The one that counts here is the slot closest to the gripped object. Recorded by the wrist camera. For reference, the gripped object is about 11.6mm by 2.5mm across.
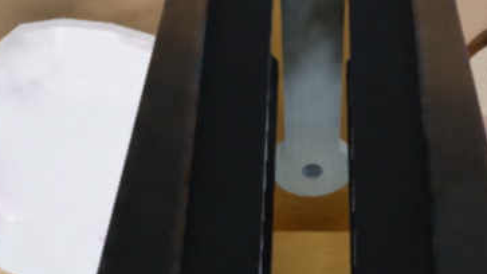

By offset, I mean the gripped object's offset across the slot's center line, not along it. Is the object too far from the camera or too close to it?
Too close to the camera, by 2 mm.
